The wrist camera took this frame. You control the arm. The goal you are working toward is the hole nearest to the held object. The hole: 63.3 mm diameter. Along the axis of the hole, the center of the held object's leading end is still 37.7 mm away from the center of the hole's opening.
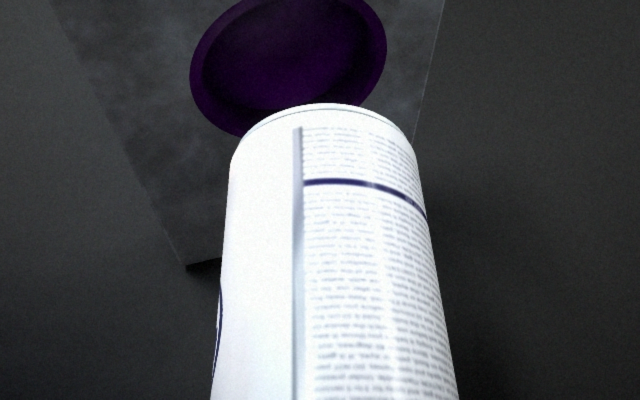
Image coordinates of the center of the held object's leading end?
[323, 165]
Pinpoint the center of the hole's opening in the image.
[291, 74]
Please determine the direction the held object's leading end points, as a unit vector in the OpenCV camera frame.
[-0.03, -0.82, 0.58]
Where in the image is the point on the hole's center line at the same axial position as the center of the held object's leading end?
[319, 154]
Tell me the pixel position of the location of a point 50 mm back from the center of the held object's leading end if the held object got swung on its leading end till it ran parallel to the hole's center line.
[371, 304]
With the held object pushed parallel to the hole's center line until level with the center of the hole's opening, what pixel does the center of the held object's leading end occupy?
[295, 86]
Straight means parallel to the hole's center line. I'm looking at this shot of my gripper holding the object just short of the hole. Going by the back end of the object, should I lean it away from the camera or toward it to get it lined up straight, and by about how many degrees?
Away from the camera, 4.5°
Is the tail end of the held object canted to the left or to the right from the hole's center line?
left
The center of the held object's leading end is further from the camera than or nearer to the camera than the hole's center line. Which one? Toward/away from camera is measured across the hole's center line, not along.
further
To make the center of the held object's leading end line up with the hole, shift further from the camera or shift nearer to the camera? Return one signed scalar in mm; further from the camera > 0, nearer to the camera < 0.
-6.5
